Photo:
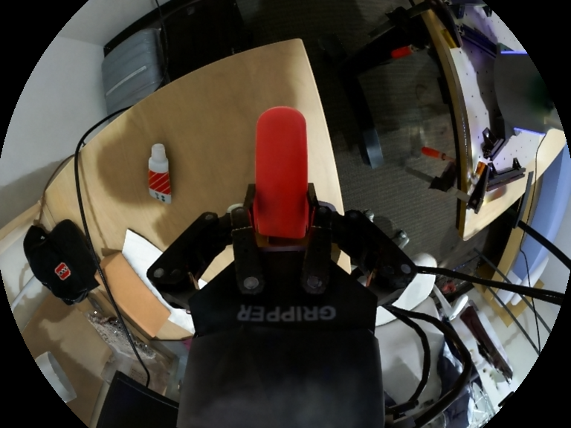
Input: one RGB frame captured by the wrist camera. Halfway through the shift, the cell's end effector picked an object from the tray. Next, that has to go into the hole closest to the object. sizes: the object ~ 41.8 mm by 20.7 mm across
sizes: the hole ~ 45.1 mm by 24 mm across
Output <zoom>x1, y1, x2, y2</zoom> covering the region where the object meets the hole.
<zoom>160, 50, 380, 270</zoom>
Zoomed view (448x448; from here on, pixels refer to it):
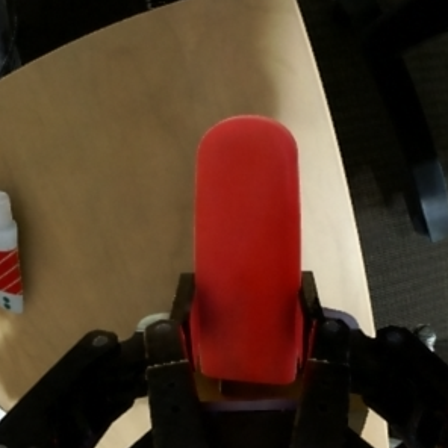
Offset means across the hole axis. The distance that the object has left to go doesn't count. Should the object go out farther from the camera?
No
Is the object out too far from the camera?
Yes
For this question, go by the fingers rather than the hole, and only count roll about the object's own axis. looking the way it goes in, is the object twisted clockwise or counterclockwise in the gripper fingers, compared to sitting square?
clockwise
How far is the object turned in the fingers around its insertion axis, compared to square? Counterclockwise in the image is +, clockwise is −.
-9°
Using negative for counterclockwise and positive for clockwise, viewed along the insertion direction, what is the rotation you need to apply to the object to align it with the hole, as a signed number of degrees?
-11°
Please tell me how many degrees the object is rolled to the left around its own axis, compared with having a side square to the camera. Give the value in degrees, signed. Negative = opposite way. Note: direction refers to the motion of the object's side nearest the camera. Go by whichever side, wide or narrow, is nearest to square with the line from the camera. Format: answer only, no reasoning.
9
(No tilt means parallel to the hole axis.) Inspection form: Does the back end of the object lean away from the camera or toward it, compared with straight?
The back end leans 4° away from the camera.
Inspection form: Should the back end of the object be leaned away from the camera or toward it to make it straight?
The back end should be leaned 4° toward the camera.
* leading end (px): (249, 365)
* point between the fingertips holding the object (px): (247, 290)
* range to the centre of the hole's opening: 18.5 cm
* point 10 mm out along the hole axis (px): (269, 360)
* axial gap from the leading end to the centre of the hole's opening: 5.0 mm
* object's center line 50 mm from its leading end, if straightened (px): (248, 269)
